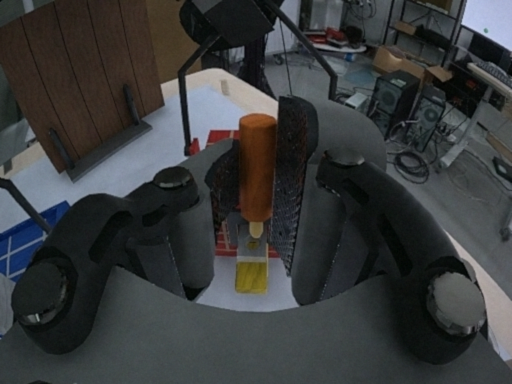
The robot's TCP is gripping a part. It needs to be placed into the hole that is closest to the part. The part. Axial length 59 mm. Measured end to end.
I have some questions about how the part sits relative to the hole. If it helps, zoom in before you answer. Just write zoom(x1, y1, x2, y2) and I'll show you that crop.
zoom(200, 150, 300, 250)
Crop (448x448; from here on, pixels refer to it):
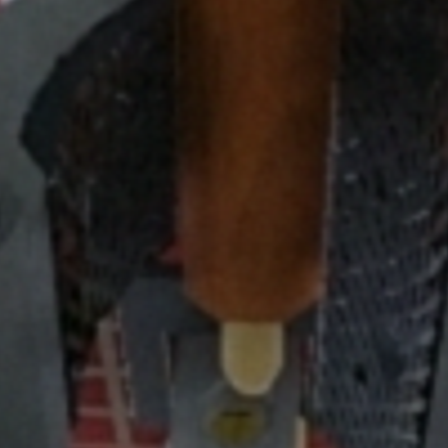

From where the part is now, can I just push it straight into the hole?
Not yet. Swing the part's rear end 11.3° toward the camera, pivoting on its bottom. Move the part 1.9 mm left and 5.9 mm away from the camera. Then slide it straight in.
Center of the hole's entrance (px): x=234, y=413
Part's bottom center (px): x=251, y=384
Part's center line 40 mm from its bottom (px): x=256, y=69
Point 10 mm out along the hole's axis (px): x=234, y=372
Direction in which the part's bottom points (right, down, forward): [-0.01, 0.78, 0.62]
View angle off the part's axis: 41.4°
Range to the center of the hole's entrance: 14.0 cm
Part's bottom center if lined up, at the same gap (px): x=234, y=338
